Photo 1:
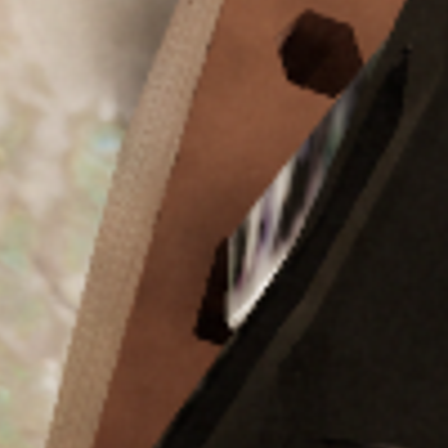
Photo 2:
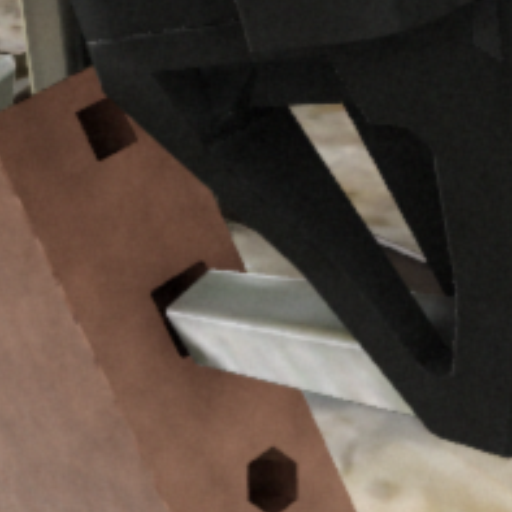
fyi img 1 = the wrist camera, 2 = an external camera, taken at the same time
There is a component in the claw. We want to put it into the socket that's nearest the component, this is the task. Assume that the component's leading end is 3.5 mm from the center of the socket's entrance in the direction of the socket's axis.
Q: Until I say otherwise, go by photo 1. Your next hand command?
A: Tilt the component's rear end 4 deg to the left and 10 deg toward the bottom of the picture, pivoting on its leading end. Turn it 11 deg clockwise, as seen from its rear end. Move the component 1.5 mm to the left and 1.0 mm toward the bottom of the picture. Then guide it straight in.
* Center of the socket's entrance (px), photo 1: (256, 301)
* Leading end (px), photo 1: (273, 290)
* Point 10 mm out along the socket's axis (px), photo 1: (275, 285)
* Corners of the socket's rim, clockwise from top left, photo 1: (219, 234), (318, 267), (294, 369), (192, 336)
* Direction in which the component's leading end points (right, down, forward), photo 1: [-0.43, 0.59, 0.69]
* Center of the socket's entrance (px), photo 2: (192, 309)
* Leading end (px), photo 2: (200, 316)
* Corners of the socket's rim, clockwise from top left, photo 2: (149, 292), (202, 258), (233, 325), (181, 360)
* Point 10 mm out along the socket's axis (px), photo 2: (222, 306)
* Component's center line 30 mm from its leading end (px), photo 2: (307, 335)
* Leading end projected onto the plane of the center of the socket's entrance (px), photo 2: (190, 317)
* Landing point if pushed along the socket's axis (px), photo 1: (266, 296)
